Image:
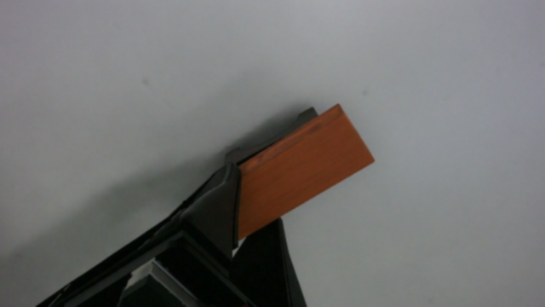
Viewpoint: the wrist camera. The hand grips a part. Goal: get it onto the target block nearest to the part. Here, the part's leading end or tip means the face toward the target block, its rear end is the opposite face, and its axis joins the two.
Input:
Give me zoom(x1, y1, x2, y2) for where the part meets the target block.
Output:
zoom(170, 17, 460, 307)
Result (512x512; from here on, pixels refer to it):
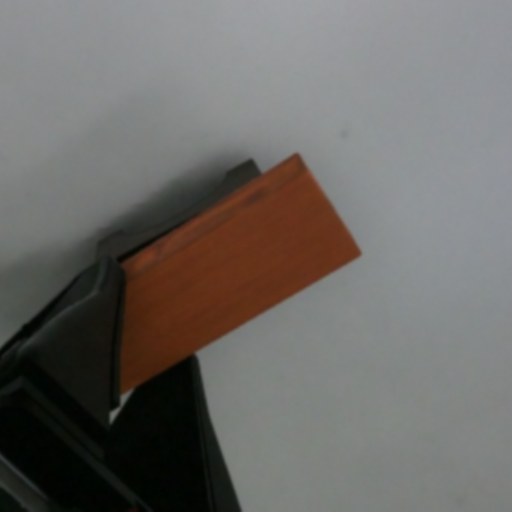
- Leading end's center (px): (189, 274)
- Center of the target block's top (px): (199, 266)
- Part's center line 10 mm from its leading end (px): (191, 293)
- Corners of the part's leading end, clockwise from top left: (35, 316), (297, 150), (349, 230), (96, 381)
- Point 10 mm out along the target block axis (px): (201, 278)
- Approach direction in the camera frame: [-0.04, -0.32, 0.95]
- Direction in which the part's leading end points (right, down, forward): [-0.04, -0.46, 0.89]
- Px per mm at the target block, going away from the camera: 3.1
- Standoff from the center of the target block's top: 12.1 mm
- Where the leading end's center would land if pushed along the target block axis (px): (187, 260)

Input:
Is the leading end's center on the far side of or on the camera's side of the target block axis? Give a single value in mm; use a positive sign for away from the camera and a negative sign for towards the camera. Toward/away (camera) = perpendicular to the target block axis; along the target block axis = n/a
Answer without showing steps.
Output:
-2.6

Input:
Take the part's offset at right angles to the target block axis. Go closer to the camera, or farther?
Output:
Farther.

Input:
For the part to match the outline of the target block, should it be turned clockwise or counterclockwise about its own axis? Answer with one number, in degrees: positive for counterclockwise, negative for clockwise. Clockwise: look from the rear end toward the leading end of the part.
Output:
-6

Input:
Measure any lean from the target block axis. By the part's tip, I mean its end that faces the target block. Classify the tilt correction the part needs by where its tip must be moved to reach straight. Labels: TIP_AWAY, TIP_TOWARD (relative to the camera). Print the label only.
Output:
TIP_AWAY

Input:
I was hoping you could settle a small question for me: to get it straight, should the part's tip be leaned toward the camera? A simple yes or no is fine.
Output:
No
